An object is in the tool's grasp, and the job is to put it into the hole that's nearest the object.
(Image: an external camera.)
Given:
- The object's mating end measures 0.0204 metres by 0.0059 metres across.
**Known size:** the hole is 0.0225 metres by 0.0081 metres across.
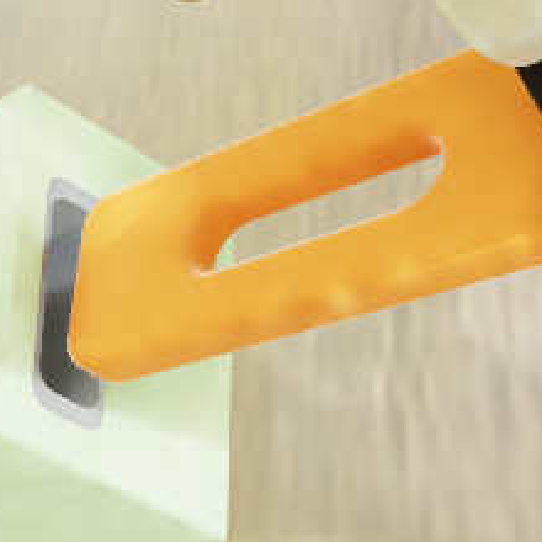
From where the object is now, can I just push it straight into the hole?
Not yet. Swing the object's rear end 3° up in the image, pivoting on its leading end. Then slide it straight in.
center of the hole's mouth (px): (75, 300)
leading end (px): (88, 295)
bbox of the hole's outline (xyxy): [38, 191, 109, 414]
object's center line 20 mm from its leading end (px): (253, 238)
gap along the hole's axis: 1.6 mm
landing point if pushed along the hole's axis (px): (76, 300)
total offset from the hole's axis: 0.2 mm
